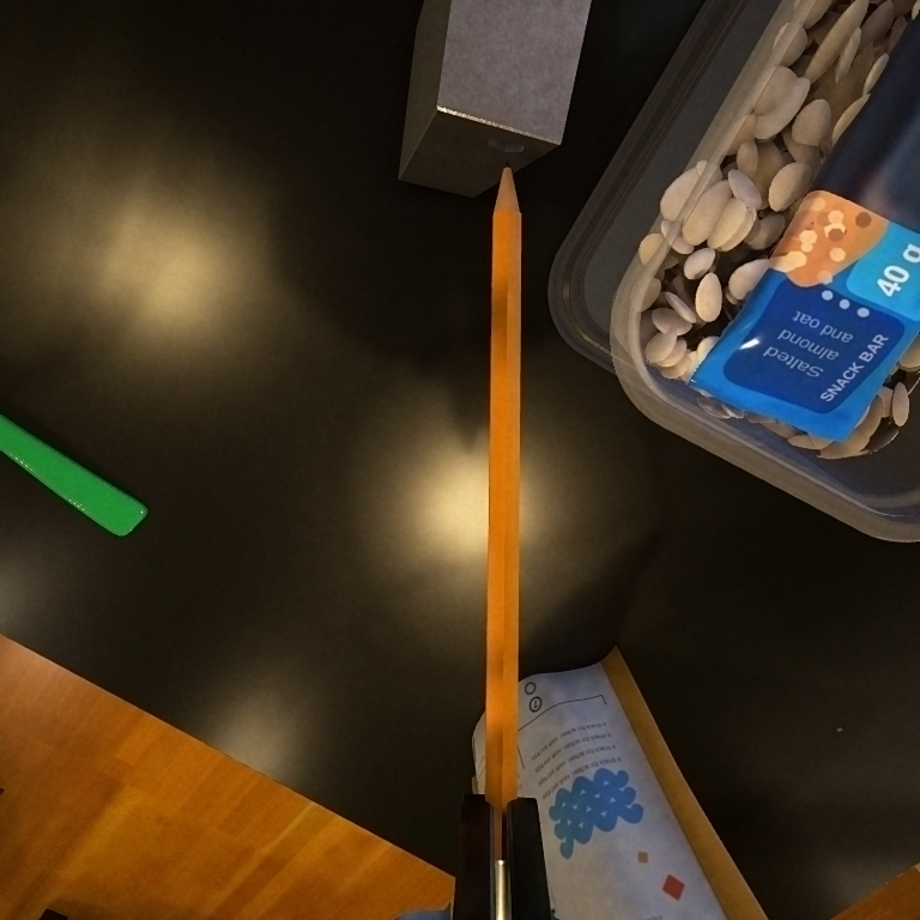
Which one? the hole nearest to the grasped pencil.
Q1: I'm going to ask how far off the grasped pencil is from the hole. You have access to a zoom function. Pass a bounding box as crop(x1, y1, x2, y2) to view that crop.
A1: crop(390, 100, 580, 290)
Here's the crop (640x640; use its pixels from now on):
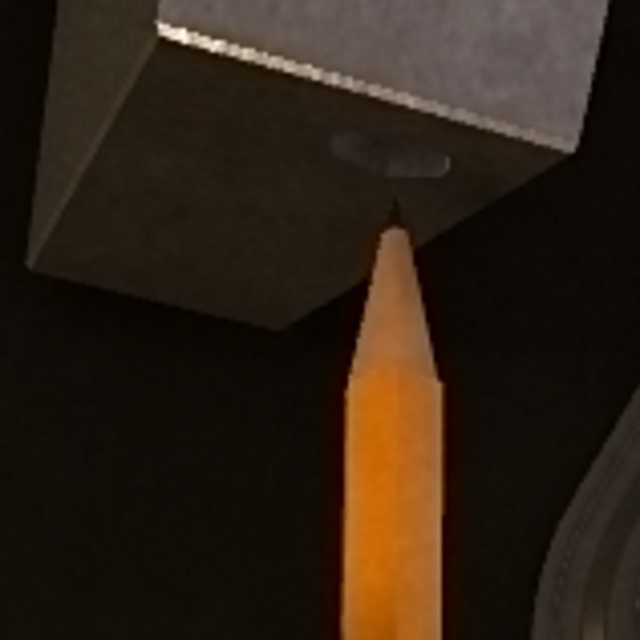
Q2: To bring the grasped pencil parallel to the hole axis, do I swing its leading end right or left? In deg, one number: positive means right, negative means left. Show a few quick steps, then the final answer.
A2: Leading end at (395,200)
30 mm back along its center line: (391,576)
If it were straight, that would be at (319,612)
The difference has a component of 60.2 px right
At about 12.89 px/mm, that's 60.2 / 12.89 = 4.7 mm
Its tail end leans asin(4.7 / 30) = 9° that way, so its leading end points left
Final answer: 9
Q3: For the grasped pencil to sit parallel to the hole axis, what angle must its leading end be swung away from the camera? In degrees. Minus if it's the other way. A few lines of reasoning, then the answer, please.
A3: If it were straight, the grasped pencil would be seen about 76° from end-on
It's seen about 52° from end-on
Its tail end leans 76 - 52 = 24° toward the camera, so its leading end points away from the camera
Final answer: -24
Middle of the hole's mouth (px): (389,156)
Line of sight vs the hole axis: 75°
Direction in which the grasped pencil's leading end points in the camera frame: [0.02, -0.99, 0.10]
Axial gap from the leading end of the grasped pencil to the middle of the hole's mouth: 2.8 mm
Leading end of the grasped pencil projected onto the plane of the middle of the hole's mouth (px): (402,159)
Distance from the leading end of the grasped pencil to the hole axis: 1.1 mm
